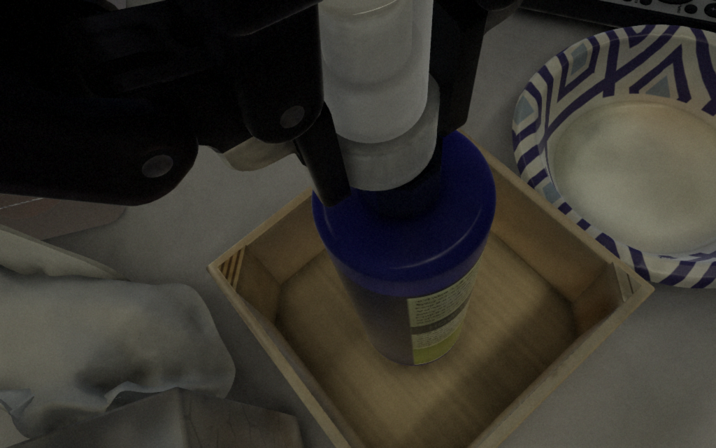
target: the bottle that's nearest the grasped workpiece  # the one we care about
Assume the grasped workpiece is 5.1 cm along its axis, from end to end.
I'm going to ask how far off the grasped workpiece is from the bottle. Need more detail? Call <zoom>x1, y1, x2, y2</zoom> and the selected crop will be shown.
<zoom>230, 0, 560, 330</zoom>
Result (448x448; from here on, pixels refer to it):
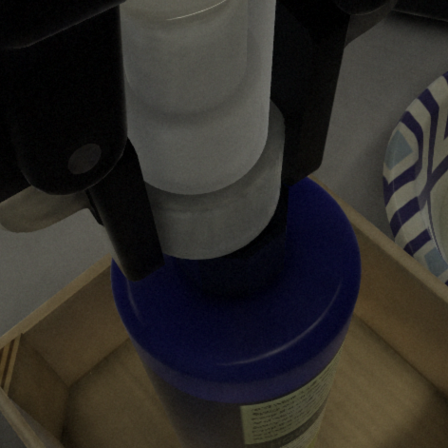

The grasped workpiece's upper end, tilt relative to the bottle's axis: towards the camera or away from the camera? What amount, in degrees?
Towards, 5.3°

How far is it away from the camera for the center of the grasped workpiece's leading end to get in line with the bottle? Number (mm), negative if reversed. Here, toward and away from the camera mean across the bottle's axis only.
-3

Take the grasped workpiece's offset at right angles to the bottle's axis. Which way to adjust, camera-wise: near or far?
Near.

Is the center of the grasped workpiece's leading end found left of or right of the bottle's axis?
Left
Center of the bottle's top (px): (227, 206)
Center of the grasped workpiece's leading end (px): (199, 186)
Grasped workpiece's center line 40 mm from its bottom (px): (180, 15)
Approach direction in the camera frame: [0.12, 0.42, 0.90]
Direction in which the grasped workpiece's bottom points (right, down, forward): [0.09, 0.33, 0.94]
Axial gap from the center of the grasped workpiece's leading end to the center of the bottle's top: 3 mm
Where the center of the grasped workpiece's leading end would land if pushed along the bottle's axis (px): (200, 197)
